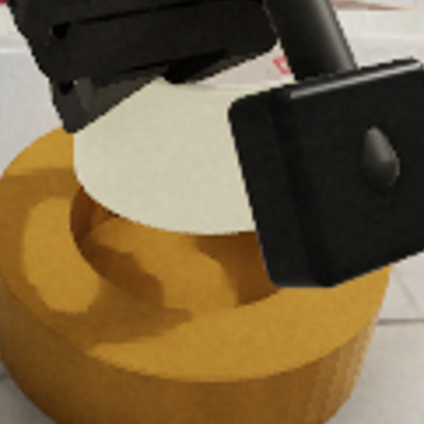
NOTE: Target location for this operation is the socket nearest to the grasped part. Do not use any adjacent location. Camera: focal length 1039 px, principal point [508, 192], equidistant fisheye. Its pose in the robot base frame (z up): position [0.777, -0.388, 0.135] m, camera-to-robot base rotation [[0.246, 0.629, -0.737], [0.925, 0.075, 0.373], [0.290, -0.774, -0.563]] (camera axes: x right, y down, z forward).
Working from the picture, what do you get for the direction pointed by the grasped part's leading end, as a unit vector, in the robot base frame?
[0.12, 0.06, -0.99]
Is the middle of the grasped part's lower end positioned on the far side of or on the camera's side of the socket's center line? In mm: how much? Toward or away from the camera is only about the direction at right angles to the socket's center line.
0.1 mm to the far side
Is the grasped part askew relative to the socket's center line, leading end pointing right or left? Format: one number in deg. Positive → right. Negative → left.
4.1
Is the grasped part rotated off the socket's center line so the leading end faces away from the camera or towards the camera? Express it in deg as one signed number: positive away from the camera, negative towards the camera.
-6.5
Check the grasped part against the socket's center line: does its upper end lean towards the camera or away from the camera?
Away
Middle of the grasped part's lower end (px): [199, 162]
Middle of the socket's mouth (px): [191, 222]
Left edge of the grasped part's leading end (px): [76, 152]
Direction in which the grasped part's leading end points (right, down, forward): [-0.20, 0.85, 0.49]
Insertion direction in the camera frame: [-0.29, 0.77, 0.56]
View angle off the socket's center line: 49.8 deg
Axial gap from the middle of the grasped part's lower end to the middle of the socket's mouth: 26.2 mm
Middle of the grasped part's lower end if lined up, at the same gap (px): [199, 162]
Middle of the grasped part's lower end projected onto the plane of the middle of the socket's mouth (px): [191, 222]
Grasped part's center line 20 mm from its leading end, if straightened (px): [207, 113]
